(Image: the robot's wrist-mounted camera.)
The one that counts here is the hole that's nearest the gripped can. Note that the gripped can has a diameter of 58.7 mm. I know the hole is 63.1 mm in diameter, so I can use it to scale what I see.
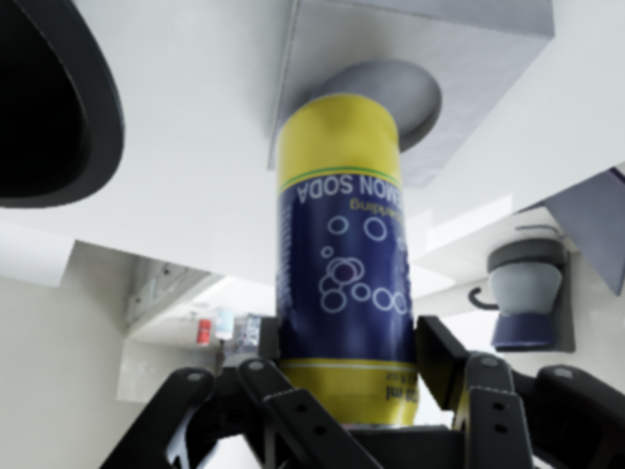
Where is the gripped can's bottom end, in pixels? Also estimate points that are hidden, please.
(334, 135)
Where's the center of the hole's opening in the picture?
(370, 118)
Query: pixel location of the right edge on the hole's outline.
(440, 112)
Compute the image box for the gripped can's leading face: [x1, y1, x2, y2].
[283, 90, 388, 170]
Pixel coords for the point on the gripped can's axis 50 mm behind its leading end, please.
(338, 225)
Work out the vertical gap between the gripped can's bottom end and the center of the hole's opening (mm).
4 mm
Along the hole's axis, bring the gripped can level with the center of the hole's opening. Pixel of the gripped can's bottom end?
(334, 127)
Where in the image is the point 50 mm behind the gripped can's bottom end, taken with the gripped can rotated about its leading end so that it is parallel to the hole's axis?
(331, 227)
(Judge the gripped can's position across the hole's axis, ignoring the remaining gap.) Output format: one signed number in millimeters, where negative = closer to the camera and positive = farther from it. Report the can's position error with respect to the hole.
4
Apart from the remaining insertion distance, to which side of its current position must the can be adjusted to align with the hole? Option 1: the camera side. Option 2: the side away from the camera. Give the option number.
1
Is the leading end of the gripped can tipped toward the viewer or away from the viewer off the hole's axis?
Away
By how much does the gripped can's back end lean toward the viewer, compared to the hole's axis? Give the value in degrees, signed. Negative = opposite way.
1.6
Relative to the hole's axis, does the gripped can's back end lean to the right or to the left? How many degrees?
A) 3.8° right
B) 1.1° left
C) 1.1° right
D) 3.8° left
A
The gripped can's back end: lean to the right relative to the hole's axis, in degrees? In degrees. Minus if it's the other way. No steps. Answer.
3.8
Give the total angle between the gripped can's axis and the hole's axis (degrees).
4.1°
